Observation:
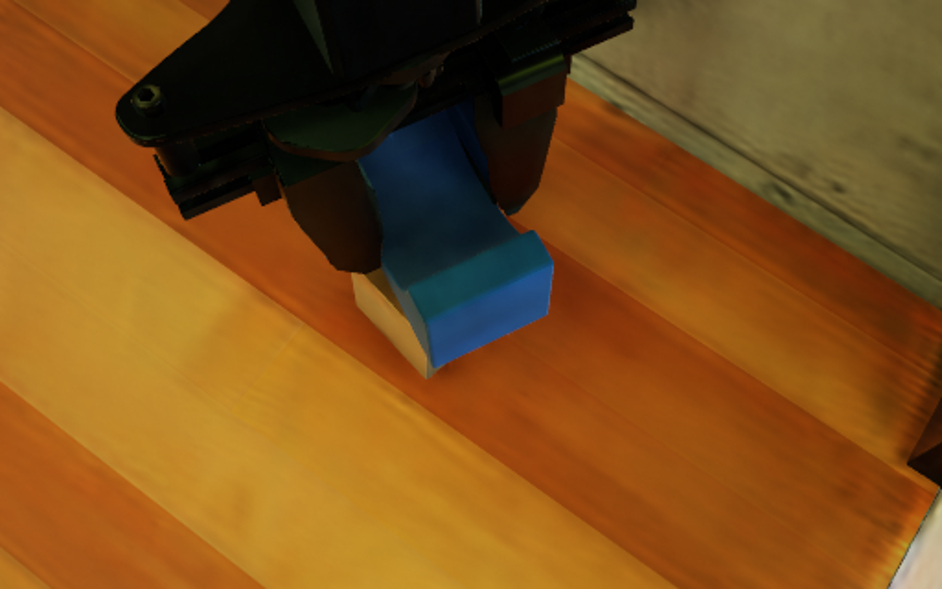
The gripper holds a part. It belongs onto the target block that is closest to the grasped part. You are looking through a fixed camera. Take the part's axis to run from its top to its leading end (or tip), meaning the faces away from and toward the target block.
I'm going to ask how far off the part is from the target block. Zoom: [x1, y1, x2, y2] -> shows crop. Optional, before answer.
[240, 0, 660, 420]
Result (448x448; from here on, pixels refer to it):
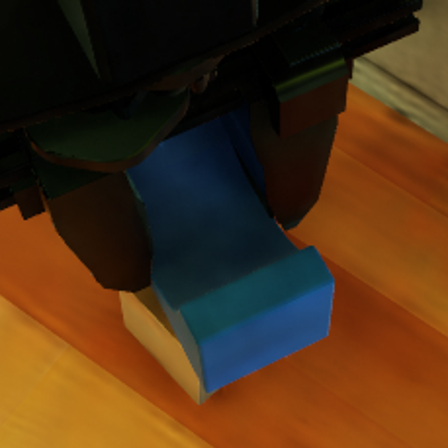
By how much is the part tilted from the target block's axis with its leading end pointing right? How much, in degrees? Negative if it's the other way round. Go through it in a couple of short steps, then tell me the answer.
Leading end at (208, 254)
20 mm back along its center line: (203, 211)
If it were straight, that would be at (209, 212)
The difference has a component of 5.6 px left
At about 4.81 px/mm, that's 5.6 / 4.81 = 1.2 mm
Its top leans asin(1.2 / 20) = 3° that way, so its leading end points right
Answer: 3
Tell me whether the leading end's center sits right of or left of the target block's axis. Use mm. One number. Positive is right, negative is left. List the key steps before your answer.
Leading end at (208, 254), target block at (203, 282)
Gap along the axis ≈ 9.2 mm
Pushed straight on, it lands at (207, 271)
Its miss has a component of 3.7 px right
Scale that way ≈ 4.31 px/mm
Offset = 3.7 / 4.31 = 0.9 mm
Answer: 0.9
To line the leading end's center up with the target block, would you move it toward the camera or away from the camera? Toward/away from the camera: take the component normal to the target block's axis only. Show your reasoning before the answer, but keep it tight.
Leading end at (208, 254), target block at (203, 282)
Gap along the axis ≈ 9.2 mm
Pushed straight on, it lands at (207, 271)
Its miss has a component of 10.7 px away from the camera
Scale that way ≈ 3.94 px/mm
Offset = 10.7 / 3.94 = 2.7 mm
Answer: Toward
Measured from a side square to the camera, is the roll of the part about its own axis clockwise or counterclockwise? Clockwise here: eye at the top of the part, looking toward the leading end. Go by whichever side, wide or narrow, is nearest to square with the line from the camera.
Counterclockwise
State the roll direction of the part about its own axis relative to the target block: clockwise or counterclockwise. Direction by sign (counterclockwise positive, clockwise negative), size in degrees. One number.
-16
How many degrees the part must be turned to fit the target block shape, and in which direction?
16° counterclockwise
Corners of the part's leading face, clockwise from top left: (94, 176), (209, 127), (329, 337), (206, 396)
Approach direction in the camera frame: [-0.04, 0.38, 0.92]
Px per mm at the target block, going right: 4.3
